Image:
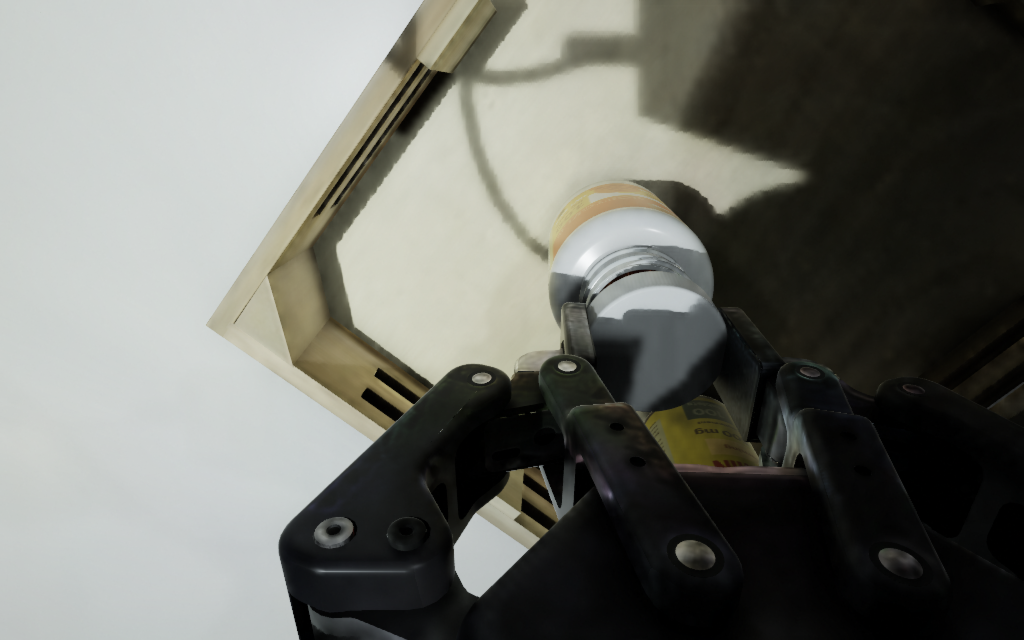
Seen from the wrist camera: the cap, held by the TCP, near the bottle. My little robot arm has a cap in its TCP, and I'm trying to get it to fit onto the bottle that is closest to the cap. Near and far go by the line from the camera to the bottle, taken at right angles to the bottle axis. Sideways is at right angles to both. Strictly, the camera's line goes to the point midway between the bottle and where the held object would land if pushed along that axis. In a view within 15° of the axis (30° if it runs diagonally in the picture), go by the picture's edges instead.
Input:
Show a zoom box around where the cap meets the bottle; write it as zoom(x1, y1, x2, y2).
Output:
zoom(560, 210, 790, 440)
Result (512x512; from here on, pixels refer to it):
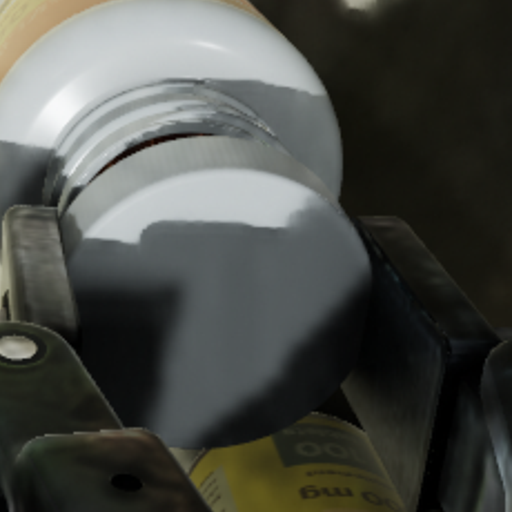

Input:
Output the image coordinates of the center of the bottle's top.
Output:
(183, 243)

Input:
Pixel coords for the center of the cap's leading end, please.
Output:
(196, 277)

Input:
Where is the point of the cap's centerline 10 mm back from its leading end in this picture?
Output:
(211, 315)

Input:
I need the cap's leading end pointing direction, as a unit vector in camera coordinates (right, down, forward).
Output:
[0.02, -0.44, 0.90]

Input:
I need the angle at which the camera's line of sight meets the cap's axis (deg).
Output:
30

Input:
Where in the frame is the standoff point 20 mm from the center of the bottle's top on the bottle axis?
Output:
(207, 303)

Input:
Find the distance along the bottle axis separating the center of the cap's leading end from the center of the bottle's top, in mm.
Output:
8

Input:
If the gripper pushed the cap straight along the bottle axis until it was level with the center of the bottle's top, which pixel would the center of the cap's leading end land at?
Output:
(186, 254)

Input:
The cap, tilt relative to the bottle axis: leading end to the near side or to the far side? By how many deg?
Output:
5° to the near side

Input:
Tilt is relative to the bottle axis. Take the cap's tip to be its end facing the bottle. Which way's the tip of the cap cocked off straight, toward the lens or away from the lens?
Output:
Toward

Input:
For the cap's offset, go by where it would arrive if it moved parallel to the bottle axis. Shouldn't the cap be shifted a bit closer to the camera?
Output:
Yes

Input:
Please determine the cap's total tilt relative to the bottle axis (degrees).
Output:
5
